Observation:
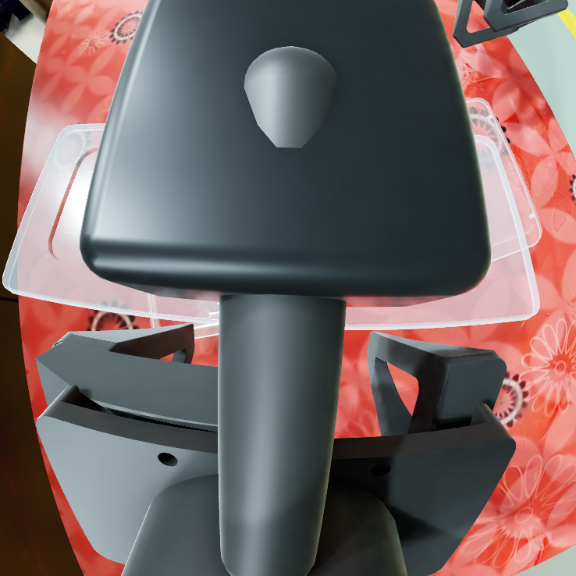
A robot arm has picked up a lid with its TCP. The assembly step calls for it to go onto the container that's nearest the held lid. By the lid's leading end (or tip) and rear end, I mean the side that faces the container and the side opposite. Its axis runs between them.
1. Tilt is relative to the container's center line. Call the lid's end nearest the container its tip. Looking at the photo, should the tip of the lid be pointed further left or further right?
It should be pointed further right.

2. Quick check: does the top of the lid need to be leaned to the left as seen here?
Yes.

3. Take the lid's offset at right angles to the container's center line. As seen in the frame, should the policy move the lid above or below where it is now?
Above

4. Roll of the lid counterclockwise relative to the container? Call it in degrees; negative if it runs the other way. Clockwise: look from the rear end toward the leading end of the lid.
-14

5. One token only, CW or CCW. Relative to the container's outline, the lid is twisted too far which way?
CW

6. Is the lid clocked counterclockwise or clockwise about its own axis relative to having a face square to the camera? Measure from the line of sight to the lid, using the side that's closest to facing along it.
clockwise

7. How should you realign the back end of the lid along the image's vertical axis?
Tilt it down

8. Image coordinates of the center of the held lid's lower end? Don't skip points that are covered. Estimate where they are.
(267, 213)

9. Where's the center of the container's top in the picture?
(332, 216)

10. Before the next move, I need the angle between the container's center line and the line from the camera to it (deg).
15 degrees

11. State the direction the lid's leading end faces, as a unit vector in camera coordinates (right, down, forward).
[0.03, 0.54, 0.84]

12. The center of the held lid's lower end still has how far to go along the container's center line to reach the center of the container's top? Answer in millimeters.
53.3 mm

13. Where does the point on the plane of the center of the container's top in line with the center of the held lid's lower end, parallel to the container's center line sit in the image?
(285, 235)

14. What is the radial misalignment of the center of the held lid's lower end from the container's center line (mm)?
33.0 mm
